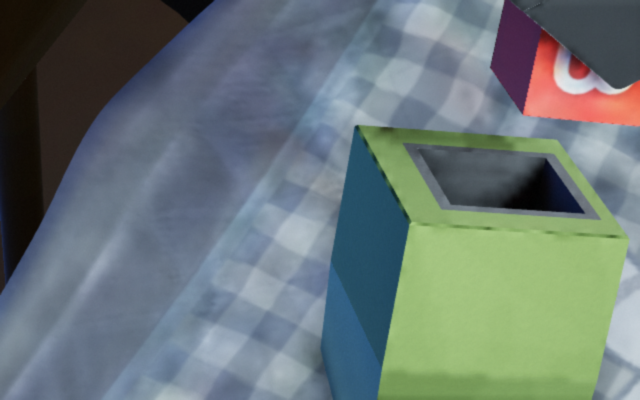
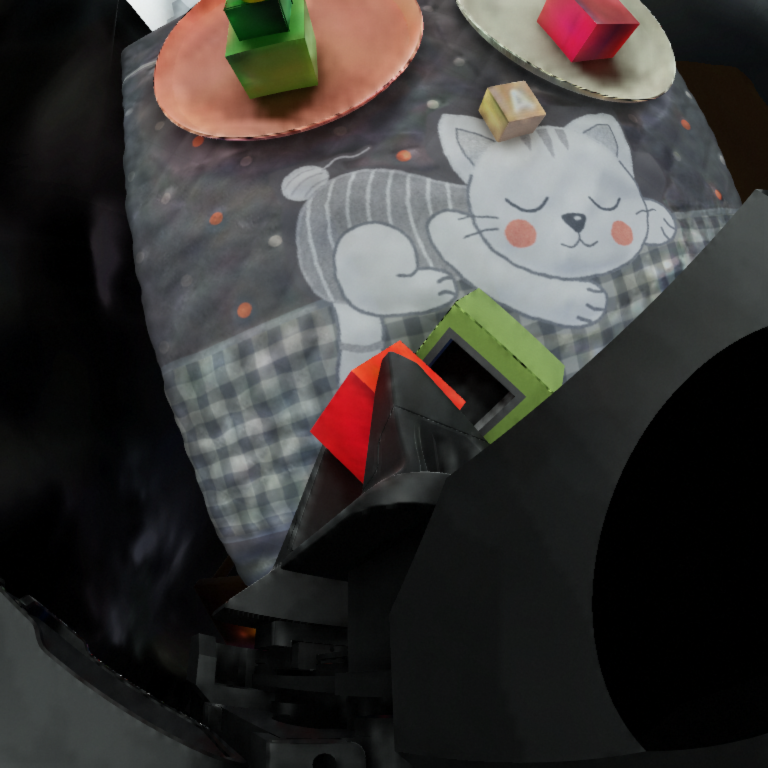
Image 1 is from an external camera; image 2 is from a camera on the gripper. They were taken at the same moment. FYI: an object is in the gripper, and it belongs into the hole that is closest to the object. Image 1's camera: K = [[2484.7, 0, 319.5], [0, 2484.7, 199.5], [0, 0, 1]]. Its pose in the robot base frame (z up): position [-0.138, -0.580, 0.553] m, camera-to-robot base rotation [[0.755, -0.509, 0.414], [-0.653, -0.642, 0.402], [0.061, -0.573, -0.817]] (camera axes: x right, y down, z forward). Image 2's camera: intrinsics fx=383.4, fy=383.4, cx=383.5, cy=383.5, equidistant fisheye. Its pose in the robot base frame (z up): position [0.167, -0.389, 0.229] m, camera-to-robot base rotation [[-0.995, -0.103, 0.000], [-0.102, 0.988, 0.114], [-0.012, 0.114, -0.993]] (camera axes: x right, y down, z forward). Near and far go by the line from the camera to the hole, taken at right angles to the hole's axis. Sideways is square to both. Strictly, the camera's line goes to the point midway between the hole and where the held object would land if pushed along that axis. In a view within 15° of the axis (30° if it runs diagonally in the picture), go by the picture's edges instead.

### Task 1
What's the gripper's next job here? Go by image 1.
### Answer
Move the object 11 mm to the left and 6 mm nearer to the camera. Then slide it straight in.

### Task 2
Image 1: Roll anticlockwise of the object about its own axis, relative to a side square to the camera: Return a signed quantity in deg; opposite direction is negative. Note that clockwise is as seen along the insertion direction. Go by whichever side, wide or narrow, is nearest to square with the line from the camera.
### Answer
21
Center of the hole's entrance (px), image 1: [499, 180]
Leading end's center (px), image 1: [566, 97]
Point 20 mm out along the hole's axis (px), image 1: [516, 101]
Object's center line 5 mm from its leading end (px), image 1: [571, 77]
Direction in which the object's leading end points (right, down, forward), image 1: [-0.17, 0.91, 0.38]
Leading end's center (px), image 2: [408, 398]
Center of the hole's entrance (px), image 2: [457, 394]
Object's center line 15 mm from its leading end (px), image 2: [388, 416]
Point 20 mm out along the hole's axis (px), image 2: [440, 417]
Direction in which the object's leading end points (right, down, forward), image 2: [0.47, -0.37, 0.80]
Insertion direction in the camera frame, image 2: [0.46, -0.37, 0.80]
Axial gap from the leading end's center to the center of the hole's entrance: 21 mm
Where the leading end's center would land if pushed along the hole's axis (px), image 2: [430, 376]
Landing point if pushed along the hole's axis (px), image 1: [548, 180]
